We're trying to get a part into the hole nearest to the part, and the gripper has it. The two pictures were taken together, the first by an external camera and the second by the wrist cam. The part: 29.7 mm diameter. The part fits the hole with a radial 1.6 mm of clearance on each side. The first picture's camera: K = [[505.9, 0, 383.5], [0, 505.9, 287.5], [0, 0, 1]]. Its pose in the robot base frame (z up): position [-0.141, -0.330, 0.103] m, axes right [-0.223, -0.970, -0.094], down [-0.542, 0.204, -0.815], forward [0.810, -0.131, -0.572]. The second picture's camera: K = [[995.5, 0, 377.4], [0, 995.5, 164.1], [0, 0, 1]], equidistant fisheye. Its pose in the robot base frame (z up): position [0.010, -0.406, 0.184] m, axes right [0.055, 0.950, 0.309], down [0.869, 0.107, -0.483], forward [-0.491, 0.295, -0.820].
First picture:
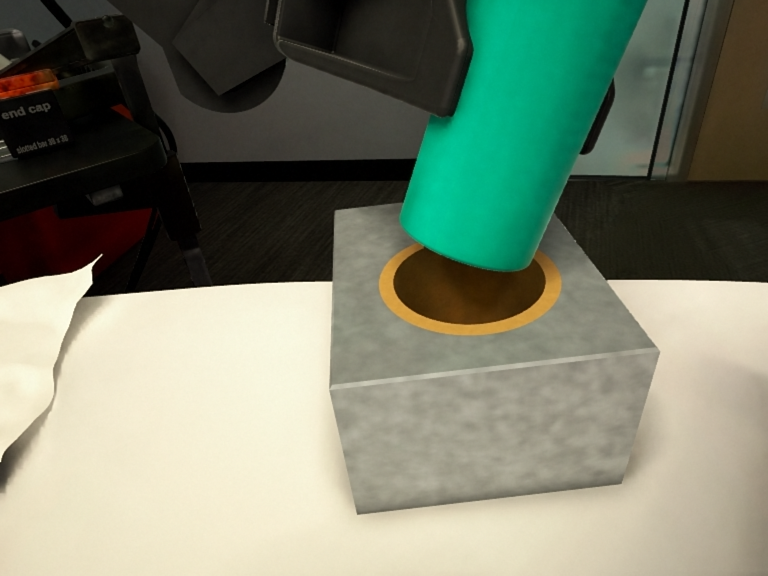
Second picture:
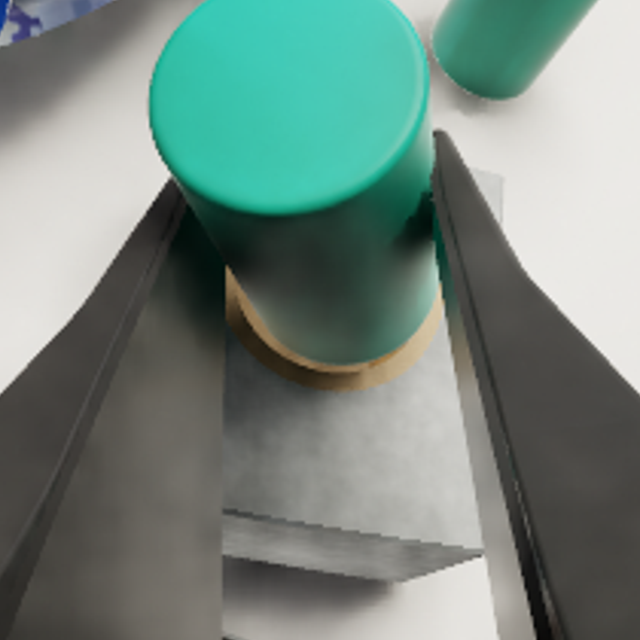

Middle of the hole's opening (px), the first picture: (467, 276)
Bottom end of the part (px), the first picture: (463, 240)
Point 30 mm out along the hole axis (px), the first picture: (467, 143)
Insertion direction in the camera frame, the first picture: [0.09, 0.82, 0.57]
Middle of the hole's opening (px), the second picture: (332, 277)
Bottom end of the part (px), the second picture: (345, 275)
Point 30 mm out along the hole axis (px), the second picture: (390, 194)
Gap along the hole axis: 7.7 mm
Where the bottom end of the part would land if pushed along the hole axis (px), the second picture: (332, 293)
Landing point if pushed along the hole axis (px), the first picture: (463, 270)
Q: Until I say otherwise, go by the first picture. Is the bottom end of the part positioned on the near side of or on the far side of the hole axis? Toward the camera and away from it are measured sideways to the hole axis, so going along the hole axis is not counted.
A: Far side
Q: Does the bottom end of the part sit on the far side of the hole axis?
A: Yes
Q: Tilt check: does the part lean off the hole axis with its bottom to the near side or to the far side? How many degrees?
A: Near side, 12°
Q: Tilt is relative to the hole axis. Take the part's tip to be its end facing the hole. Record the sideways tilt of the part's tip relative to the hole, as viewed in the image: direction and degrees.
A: Left, 20°
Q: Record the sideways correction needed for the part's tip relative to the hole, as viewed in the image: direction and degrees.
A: Right, 20°
